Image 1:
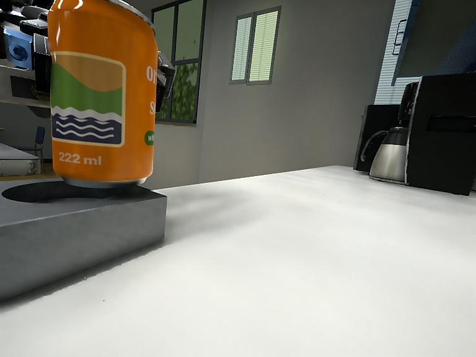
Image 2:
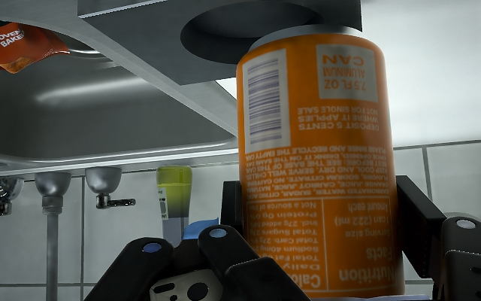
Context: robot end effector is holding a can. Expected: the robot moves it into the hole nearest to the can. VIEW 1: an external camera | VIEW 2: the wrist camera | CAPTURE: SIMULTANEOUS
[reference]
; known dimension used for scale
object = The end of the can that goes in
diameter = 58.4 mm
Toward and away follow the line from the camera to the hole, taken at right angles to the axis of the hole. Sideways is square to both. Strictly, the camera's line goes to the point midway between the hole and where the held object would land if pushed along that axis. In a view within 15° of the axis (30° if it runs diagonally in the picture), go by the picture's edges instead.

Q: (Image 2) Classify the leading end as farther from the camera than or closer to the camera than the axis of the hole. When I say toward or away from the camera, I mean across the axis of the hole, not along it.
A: Farther
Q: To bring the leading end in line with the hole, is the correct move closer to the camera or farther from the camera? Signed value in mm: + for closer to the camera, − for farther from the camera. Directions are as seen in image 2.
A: 2.9
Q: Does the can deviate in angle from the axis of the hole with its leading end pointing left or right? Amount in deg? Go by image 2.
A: Right, 1°
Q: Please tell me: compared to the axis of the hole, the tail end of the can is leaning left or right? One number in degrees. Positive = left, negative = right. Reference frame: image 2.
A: 1
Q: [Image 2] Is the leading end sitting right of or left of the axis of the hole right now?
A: Right
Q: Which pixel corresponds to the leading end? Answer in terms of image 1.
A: (107, 180)
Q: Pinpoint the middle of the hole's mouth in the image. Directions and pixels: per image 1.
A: (69, 190)
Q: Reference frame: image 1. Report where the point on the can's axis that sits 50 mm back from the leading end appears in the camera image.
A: (108, 107)
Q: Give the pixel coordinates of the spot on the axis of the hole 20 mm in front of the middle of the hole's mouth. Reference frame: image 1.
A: (69, 159)
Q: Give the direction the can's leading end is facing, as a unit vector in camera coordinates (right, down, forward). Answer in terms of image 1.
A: [-0.11, 0.98, 0.17]
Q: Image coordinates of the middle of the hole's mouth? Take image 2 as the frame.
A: (253, 37)
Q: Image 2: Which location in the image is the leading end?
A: (307, 49)
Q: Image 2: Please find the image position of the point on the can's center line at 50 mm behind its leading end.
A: (314, 173)
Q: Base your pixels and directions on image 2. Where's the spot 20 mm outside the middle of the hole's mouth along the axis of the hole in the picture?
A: (256, 85)
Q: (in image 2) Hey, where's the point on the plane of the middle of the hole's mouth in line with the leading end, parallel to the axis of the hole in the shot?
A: (306, 36)
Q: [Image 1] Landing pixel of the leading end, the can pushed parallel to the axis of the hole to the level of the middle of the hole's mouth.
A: (107, 188)
